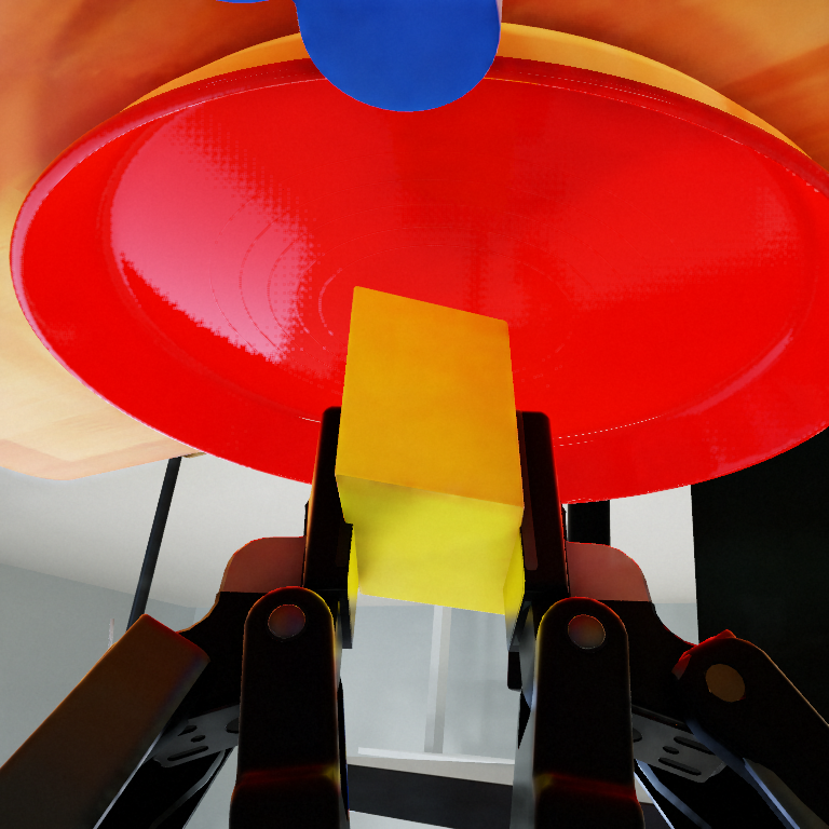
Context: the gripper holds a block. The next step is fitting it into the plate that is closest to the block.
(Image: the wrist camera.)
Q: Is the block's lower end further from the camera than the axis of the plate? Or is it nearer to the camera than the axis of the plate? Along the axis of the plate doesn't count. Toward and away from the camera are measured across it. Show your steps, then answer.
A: Leading end at (434,375), plate at (440,390)
Gap along the axis ≈ 8.8 mm
Pushed straight in, it lands at (437,336)
Its miss has a component of 53.9 px nearer to the camera
Scale that way ≈ 2.12 px/mm
Offset = 53.9 / 2.12 = 25.4 mm
Answer: Nearer
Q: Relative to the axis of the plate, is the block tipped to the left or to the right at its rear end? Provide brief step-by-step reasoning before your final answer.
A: Leading end at (434,375)
30 mm back along its center line: (433,506)
If it were straight, that would be at (421,523)
The difference has a component of 10.7 px to the right
At about 5.7 px/mm, that's 10.7 / 5.7 = 1.9 mm
Its rear end leans asin(1.9 / 30) = 4° that way, so its leading end points to the left
Answer: Right
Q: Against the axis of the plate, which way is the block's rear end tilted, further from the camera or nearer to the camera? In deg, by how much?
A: Nearer, 15°
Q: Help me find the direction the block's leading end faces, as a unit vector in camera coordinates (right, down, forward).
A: [0.02, -0.78, 0.63]
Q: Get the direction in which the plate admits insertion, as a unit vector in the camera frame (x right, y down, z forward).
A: [0.08, -0.91, 0.40]
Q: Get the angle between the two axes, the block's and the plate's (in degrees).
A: 16°
